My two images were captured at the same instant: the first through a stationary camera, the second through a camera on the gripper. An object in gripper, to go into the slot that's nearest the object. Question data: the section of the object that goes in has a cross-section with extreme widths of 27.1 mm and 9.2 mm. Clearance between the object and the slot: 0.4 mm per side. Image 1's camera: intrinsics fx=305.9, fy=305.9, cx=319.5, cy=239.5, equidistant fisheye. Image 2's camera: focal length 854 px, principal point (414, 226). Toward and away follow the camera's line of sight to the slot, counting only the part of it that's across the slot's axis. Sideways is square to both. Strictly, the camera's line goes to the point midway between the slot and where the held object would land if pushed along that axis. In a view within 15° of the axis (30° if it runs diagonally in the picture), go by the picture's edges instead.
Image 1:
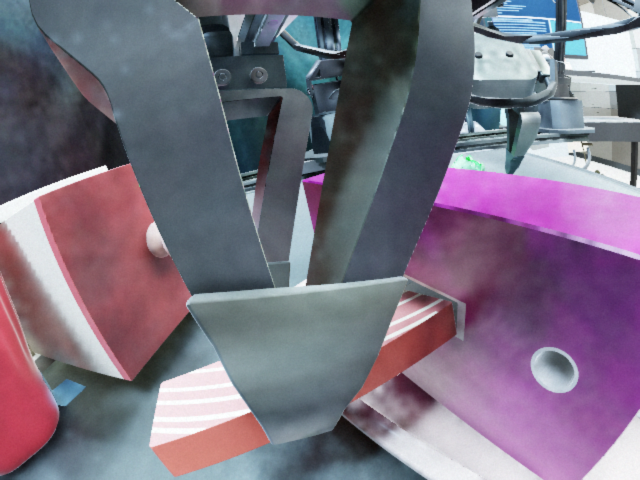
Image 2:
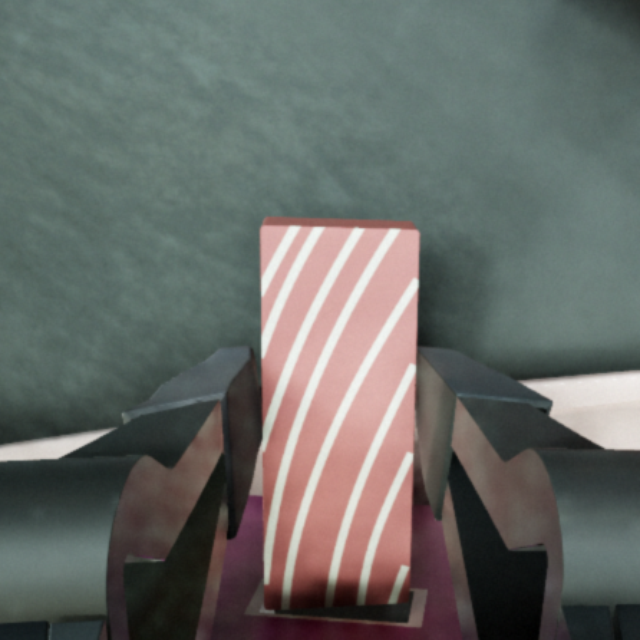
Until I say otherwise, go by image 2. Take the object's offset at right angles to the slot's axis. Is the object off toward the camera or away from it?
away
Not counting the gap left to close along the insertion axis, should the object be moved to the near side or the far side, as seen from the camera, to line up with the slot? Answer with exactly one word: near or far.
near
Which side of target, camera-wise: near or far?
Far.
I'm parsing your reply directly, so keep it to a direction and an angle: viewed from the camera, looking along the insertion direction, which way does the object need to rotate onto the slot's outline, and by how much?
clockwise 12.8°
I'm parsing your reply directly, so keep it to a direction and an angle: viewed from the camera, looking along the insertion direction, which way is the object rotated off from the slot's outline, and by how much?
counterclockwise 12.8°
